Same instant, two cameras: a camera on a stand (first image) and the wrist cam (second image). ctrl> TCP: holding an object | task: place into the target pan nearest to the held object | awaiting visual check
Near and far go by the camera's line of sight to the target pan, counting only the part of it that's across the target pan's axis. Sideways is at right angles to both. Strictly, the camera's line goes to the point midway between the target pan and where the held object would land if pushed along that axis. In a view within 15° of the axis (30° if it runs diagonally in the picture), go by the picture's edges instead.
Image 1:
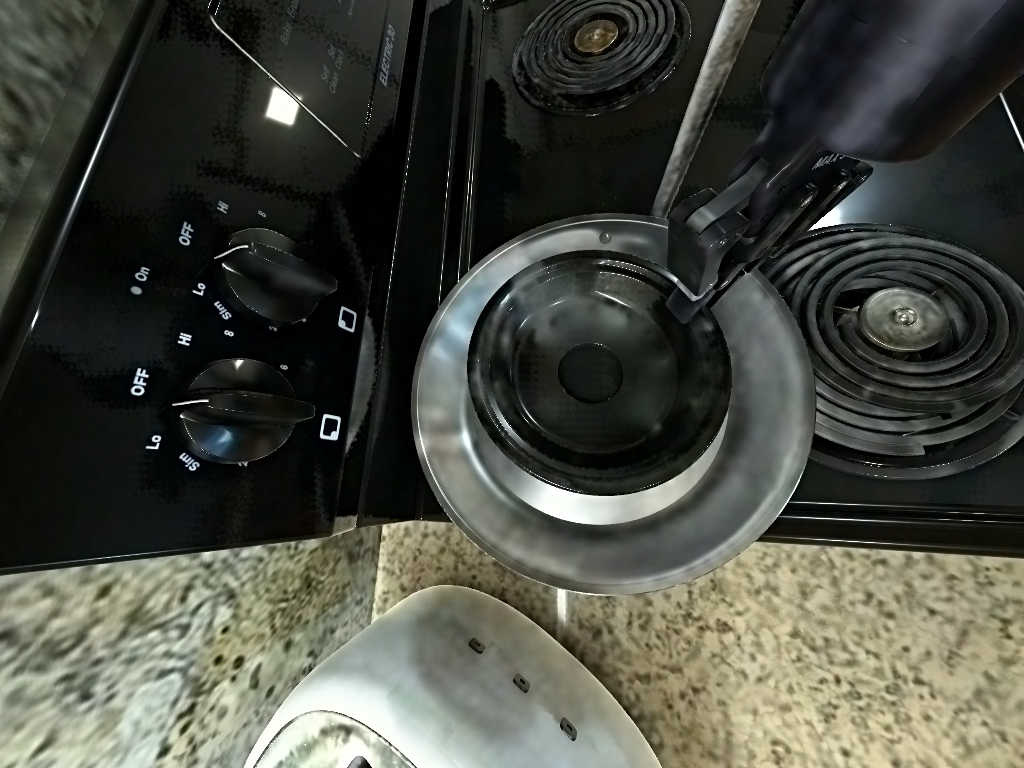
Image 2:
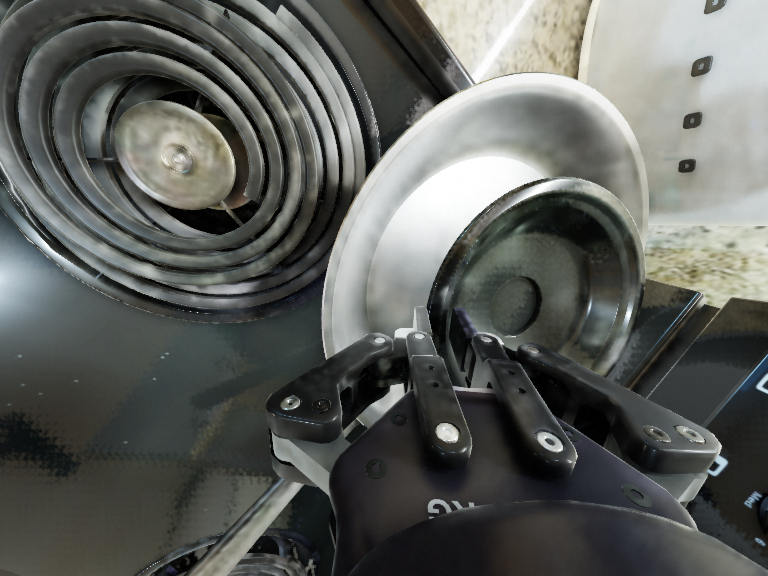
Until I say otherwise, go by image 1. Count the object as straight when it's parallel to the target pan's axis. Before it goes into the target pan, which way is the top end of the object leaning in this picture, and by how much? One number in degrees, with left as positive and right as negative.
-7°

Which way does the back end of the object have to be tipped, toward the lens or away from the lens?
Away from the lens

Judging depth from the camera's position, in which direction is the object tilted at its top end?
Toward the camera's position

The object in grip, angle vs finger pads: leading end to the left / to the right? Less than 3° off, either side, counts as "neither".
right

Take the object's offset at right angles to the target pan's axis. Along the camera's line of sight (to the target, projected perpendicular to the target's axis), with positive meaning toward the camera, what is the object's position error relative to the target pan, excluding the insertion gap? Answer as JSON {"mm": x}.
{"mm": -2.1}

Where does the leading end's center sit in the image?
x=589, y=374

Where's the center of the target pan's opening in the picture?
x=588, y=378

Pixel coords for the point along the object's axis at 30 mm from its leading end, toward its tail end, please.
x=592, y=363

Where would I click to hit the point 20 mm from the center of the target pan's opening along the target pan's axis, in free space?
x=586, y=371

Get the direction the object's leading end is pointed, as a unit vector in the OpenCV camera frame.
[0.14, 0.25, 0.96]

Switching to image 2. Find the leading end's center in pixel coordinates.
x=512, y=305

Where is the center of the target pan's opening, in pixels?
x=511, y=301

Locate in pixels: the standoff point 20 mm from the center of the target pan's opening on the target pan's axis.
x=531, y=311

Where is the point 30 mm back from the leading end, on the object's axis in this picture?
x=541, y=318

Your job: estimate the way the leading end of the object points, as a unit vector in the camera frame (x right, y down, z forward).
[-0.25, -0.25, 0.93]

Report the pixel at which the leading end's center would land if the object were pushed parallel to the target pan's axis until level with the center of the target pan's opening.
x=508, y=303

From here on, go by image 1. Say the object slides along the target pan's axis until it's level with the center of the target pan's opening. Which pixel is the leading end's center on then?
x=590, y=375
